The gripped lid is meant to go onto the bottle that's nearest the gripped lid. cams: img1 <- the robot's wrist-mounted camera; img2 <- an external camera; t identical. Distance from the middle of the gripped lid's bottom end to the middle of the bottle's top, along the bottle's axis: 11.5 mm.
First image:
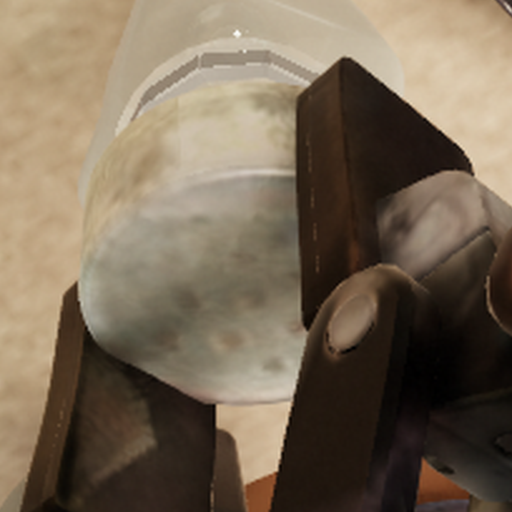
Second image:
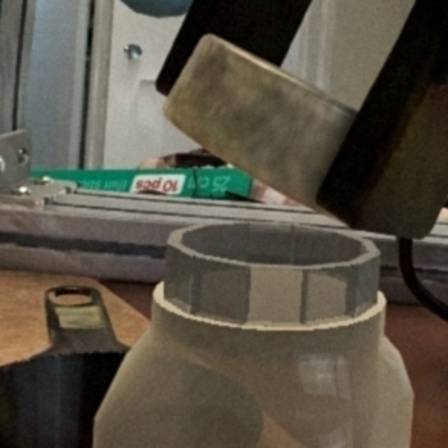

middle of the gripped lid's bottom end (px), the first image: (247, 207)

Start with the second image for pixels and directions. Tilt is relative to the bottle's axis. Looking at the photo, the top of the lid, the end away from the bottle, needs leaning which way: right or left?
left
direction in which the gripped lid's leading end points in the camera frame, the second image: [-0.49, 0.87, -0.03]
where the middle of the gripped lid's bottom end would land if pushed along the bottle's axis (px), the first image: (245, 179)
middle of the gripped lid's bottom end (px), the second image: (268, 171)

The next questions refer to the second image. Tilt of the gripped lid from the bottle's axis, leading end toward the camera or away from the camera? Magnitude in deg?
toward, 1°
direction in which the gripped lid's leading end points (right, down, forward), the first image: [-0.06, -0.71, 0.70]
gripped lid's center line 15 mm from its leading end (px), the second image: (312, 92)

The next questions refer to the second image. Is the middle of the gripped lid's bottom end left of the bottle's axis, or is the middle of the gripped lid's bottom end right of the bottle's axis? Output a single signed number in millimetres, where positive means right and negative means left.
-1.5

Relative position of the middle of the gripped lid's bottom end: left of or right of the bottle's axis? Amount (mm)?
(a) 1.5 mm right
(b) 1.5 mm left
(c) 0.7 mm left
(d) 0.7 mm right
b
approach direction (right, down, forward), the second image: [-0.06, 1.00, -0.01]

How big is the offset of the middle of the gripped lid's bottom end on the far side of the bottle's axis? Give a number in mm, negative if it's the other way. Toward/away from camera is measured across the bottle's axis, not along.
0.2
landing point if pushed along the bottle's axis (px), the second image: (263, 240)
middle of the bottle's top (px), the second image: (273, 241)
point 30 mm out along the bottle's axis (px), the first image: (251, 273)
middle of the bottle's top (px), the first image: (244, 190)

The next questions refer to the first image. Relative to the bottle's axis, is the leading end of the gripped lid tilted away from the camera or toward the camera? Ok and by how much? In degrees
toward, 26°

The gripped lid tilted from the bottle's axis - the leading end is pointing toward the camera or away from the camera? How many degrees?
toward, 26°

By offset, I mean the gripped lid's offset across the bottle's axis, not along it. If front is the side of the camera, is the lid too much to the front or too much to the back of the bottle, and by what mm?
Too much to the front, 1.5 mm.
